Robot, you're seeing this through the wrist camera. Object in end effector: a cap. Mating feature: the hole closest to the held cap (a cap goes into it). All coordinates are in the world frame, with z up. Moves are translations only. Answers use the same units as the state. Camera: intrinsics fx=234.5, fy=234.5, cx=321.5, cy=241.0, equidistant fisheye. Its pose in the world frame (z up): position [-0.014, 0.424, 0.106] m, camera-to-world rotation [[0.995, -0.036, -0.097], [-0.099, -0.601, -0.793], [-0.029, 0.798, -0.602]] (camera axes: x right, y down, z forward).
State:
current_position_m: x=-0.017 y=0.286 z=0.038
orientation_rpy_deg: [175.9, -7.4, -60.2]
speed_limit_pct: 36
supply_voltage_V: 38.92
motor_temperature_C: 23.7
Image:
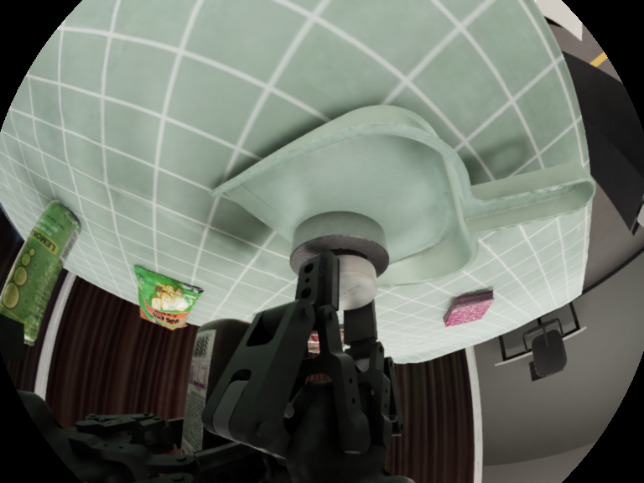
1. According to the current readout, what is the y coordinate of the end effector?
0.286
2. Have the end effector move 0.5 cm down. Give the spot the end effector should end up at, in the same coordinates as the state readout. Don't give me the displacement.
x=-0.017 y=0.286 z=0.033
